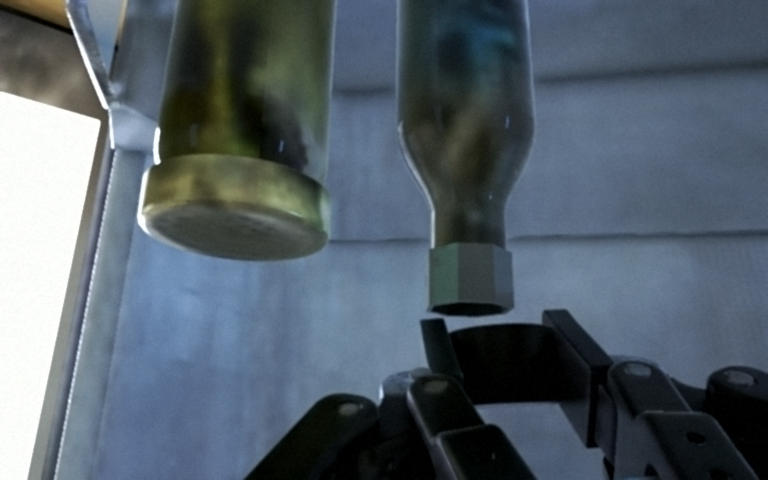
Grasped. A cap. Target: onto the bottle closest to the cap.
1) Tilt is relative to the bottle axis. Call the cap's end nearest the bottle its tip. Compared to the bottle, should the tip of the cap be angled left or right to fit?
Right.
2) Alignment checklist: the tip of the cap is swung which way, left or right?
left
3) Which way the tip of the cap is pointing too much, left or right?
It points too much to the left.
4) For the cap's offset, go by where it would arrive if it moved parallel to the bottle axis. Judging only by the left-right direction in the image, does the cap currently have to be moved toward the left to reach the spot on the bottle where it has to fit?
Yes
